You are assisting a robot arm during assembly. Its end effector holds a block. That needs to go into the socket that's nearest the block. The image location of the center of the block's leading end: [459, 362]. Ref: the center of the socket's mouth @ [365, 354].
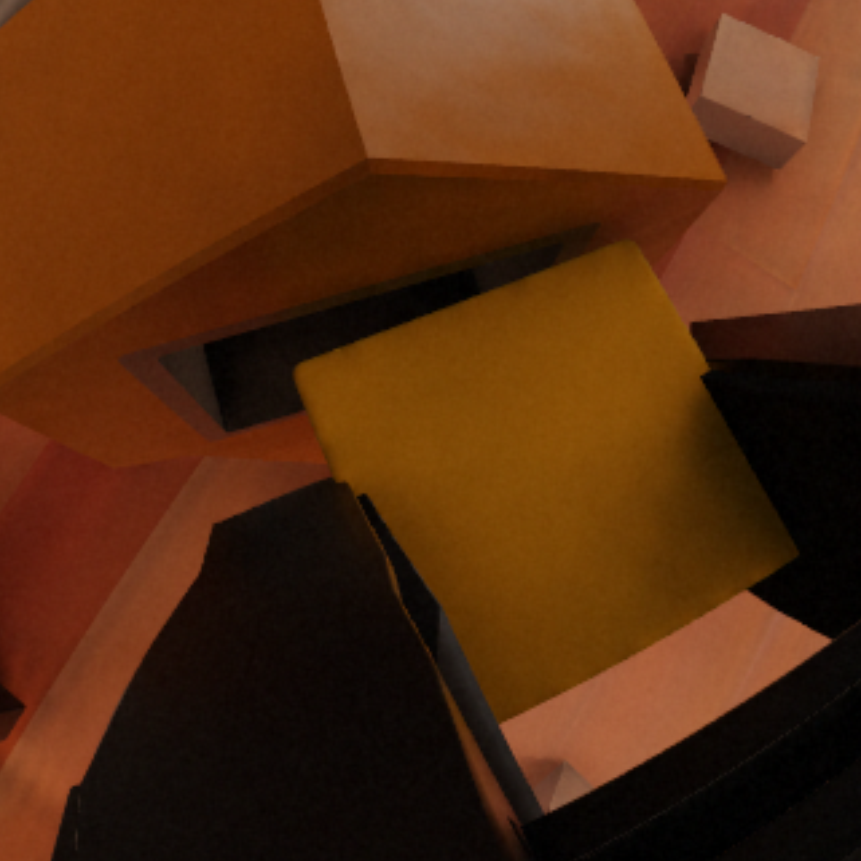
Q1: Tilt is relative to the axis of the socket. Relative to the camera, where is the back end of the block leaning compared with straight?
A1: Toward the camera
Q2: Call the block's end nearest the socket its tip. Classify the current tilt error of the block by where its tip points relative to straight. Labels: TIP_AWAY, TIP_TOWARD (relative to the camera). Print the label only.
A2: TIP_AWAY
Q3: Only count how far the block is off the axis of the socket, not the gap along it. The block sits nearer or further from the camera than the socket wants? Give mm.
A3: Nearer, 3.0 mm.
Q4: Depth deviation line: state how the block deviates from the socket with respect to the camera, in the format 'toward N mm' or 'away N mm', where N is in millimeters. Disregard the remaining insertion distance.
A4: toward 3.0 mm
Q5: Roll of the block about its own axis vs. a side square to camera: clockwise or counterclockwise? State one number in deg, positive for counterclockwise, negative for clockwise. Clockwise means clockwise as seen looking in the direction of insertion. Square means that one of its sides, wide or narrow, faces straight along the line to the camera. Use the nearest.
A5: -12
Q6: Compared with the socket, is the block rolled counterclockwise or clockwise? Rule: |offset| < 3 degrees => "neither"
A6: neither
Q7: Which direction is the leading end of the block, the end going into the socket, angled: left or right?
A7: left
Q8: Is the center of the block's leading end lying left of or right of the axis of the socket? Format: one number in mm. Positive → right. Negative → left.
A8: 8.1
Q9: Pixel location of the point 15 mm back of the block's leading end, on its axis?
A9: [531, 508]
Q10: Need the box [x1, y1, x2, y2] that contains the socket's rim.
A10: [155, 240, 567, 433]
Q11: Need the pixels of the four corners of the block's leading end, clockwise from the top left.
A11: [287, 363], [633, 232], [568, 359], [325, 460]
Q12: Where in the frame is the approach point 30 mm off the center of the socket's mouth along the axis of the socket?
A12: [473, 651]
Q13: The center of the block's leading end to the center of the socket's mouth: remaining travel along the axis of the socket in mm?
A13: 4.3 mm
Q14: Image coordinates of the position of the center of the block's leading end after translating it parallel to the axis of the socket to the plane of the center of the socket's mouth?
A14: [443, 320]
